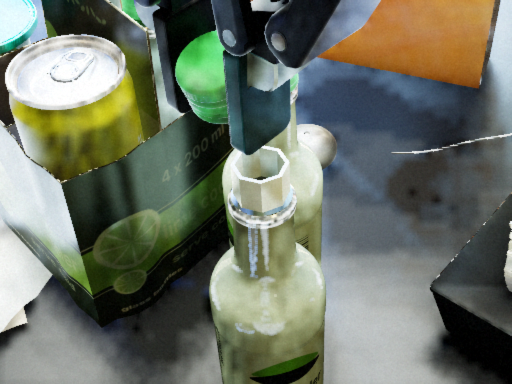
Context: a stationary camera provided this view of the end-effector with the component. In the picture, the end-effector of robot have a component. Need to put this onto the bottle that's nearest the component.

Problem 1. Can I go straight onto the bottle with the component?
Not yet. Tilt the component's top 14.8° to the right and 14.7° further from the camera, pivoting on its bottom. Shift the component 8.1 mm to the right and 1.3 mm further from the camera. Then slide it straight on.
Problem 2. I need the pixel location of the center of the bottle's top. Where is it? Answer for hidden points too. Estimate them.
[259, 163]
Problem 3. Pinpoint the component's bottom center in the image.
[230, 93]
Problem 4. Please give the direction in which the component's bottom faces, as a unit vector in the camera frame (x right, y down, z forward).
[0.29, 0.49, 0.82]
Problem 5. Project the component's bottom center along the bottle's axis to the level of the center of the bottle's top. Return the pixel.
[236, 167]
